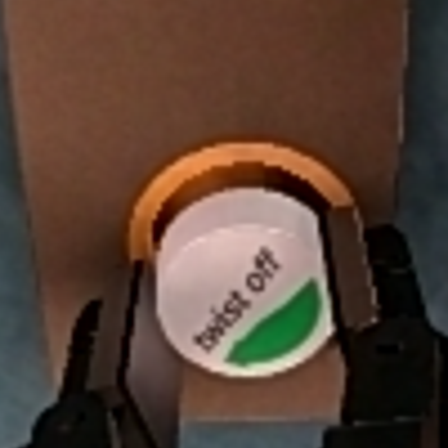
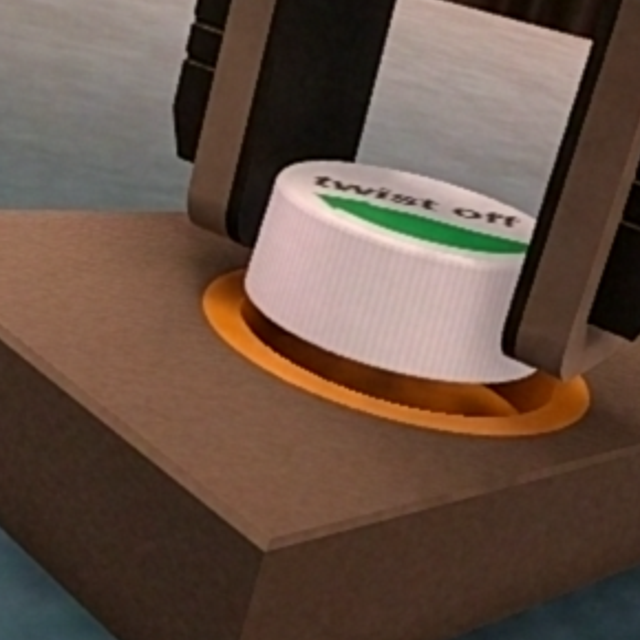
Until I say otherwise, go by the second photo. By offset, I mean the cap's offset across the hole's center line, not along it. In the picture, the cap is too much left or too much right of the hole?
Too much left
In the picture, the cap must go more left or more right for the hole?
More right
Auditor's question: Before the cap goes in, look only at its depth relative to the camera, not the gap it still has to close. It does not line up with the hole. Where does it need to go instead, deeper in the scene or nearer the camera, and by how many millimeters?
Deeper in the scene, 2 mm
